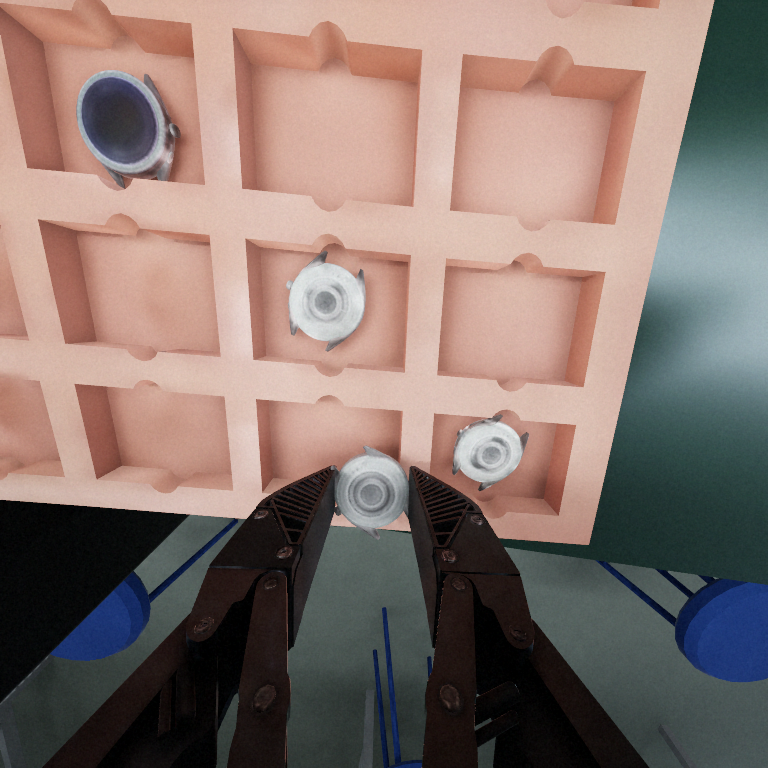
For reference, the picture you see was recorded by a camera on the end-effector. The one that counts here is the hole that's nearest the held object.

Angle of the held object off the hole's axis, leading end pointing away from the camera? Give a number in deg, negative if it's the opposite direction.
10

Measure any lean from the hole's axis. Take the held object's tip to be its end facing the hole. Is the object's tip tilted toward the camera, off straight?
No.

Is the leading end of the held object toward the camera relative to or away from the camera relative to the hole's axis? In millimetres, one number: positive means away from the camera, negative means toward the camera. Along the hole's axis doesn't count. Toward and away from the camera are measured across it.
11

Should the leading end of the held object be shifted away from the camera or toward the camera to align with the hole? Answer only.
toward

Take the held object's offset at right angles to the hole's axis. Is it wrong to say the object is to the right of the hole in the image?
No

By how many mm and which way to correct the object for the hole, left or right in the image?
28 mm left
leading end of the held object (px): [372, 486]
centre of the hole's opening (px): [330, 453]
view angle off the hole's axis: 30 degrees
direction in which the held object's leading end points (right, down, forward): [0.00, -0.05, 1.00]
